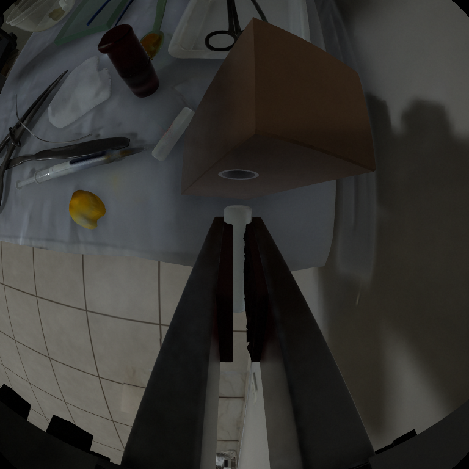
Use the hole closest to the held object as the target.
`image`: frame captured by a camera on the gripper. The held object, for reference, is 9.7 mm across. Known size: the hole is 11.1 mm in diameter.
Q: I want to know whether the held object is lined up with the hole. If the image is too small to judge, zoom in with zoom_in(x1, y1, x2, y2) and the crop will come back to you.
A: zoom_in(150, 130, 320, 300)
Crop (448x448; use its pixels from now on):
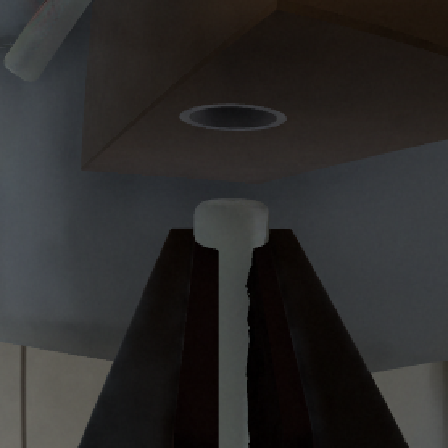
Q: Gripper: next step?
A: Tilt the held object's back end 12.1° toward the viewer, pivoting on its leading end. Shift the held object 0.20 cm toward the viewer. Then guide it straight in.
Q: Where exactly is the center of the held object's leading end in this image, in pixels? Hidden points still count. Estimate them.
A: (232, 200)
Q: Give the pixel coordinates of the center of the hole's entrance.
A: (233, 118)
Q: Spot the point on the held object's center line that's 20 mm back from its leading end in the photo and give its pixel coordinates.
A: (230, 347)
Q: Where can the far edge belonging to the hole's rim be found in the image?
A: (232, 128)
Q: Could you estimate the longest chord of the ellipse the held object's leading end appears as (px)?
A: 75
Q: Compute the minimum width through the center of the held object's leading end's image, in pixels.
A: 8
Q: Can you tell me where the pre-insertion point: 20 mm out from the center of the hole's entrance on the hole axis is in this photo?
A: (229, 275)
